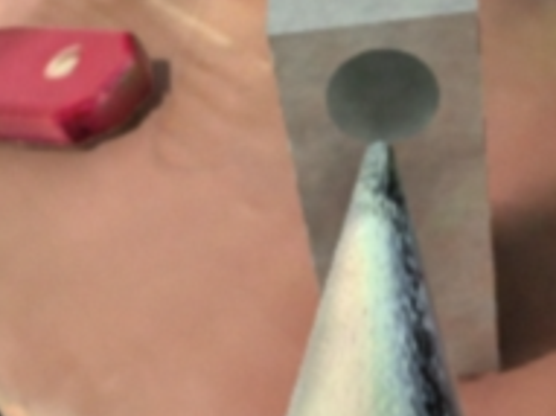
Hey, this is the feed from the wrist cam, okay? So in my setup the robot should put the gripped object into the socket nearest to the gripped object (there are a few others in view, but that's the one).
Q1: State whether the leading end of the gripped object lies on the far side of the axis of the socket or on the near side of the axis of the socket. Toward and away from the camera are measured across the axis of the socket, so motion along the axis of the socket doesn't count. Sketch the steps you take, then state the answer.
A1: Leading end at [380, 141], socket at [382, 98]
Gap along the axis ≈ 2.9 mm
Pushed straight in, it lands at [380, 128]
Its miss has a component of 29.8 px to the far side
Scale that way ≈ 5.76 px/mm
Offset = 29.8 / 5.76 = 5.2 mm
Answer: Far side
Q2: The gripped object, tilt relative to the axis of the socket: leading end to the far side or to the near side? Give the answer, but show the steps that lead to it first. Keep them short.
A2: Leading end at [380, 141]
30 mm back along its center line: [378, 317]
If it were straight, that would be at [385, 287]
The difference has a component of 33.3 px to the far side
At about 5.44 px/mm, that's 33.3 / 5.44 = 6.1 mm
Its rear end leans asin(6.1 / 30) = 12° that way, so its leading end points to the near side
Answer: Near side
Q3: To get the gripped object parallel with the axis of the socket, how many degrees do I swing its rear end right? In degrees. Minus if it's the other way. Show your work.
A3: Leading end at [380, 141]
30 mm back along its center line: [378, 317]
If it were straight, that would be at [385, 287]
The difference has a component of 8.4 px left
At about 7.62 px/mm, that's 8.4 / 7.62 = 1.1 mm
Its rear end leans asin(1.1 / 30) = 2° that way, so its leading end points right
Answer: +2
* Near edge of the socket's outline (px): [381, 48]
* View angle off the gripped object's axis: 50 deg
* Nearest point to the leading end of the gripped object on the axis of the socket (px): [383, 111]
